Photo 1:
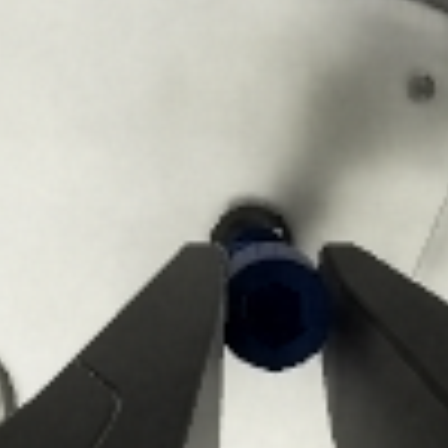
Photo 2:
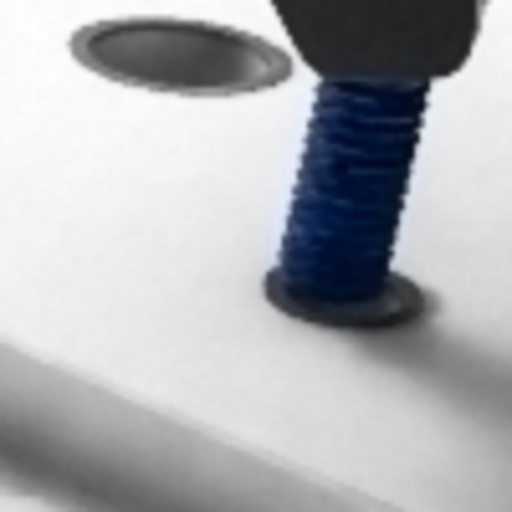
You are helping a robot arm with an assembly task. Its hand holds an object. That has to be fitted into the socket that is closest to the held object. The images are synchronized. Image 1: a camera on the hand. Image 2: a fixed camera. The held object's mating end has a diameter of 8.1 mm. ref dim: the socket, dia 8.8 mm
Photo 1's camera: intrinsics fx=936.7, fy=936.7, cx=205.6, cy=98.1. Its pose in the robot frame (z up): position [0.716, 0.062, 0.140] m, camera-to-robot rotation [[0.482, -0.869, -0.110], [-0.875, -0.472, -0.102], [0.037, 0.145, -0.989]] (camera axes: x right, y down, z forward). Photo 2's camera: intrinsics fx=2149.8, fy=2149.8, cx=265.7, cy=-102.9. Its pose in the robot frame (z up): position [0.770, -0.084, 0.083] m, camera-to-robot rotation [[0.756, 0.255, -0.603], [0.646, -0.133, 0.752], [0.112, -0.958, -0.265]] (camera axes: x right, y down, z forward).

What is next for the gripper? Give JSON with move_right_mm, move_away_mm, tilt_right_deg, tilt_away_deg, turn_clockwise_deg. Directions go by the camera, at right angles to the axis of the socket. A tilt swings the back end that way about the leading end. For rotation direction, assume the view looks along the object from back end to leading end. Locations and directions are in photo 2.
{"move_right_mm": 1.0, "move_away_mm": 0.7, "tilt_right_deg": -5, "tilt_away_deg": -1, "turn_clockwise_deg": 0}
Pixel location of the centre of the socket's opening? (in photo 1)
(251, 246)
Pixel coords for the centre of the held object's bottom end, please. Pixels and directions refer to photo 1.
(257, 255)
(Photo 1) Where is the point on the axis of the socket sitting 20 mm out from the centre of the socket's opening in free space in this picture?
(265, 297)
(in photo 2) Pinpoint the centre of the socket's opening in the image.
(342, 291)
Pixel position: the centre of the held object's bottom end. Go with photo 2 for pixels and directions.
(329, 282)
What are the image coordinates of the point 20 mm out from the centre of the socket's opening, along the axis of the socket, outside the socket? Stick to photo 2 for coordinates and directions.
(376, 33)
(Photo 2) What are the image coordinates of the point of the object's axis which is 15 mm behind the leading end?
(372, 90)
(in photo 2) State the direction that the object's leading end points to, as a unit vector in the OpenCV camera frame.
[-0.20, 0.95, 0.25]
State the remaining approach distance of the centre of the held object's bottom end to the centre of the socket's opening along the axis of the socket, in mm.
0.9 mm
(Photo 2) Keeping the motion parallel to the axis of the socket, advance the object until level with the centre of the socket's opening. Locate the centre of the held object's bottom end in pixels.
(327, 294)
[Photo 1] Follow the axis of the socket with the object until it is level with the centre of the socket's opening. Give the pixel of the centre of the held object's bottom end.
(257, 252)
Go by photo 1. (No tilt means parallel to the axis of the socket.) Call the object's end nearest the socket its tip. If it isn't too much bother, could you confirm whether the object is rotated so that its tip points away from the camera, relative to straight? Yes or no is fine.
Yes
